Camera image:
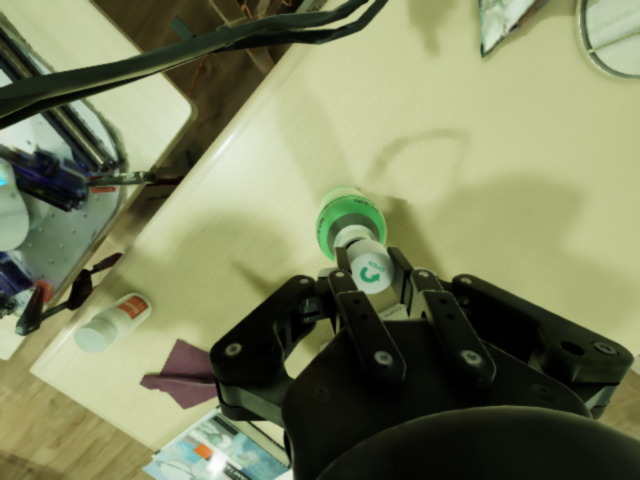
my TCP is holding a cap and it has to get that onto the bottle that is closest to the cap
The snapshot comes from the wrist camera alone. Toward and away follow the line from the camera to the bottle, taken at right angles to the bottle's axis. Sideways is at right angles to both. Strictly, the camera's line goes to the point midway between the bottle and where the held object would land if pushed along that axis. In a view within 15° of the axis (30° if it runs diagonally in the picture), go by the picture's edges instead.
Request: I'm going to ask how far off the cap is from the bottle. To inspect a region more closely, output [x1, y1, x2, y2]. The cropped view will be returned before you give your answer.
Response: [330, 210, 430, 310]
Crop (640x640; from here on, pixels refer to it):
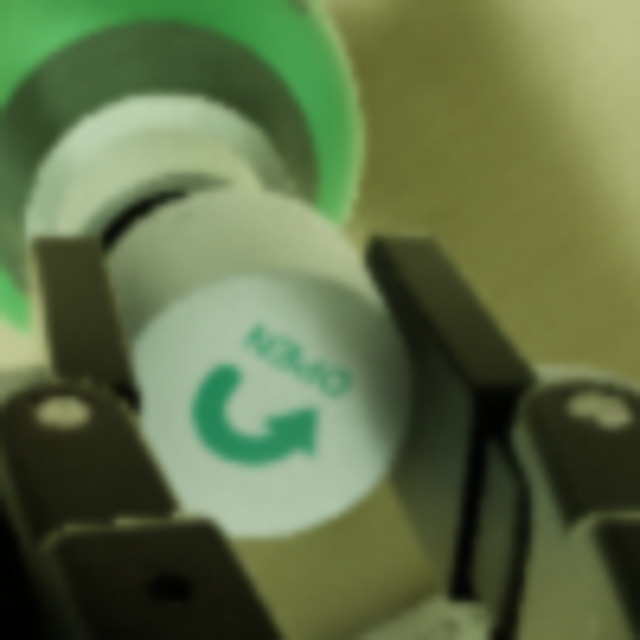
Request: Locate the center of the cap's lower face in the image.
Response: (226, 319)
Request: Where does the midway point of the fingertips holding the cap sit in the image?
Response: (225, 315)
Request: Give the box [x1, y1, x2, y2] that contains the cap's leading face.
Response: [86, 187, 368, 443]
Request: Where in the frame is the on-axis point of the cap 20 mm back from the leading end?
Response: (261, 406)
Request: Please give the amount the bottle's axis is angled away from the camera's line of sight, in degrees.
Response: 21°
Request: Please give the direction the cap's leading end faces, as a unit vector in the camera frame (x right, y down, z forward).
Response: [0.01, -0.35, 0.94]
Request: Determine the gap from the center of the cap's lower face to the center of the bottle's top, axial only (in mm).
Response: 1 mm
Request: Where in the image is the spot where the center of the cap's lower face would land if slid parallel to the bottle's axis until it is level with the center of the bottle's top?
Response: (225, 314)
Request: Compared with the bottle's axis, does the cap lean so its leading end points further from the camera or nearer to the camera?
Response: nearer
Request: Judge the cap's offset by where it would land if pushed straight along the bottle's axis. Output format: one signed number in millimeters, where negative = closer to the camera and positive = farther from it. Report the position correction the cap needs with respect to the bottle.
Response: -5
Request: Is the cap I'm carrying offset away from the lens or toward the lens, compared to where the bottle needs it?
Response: It's offset away from the lens.
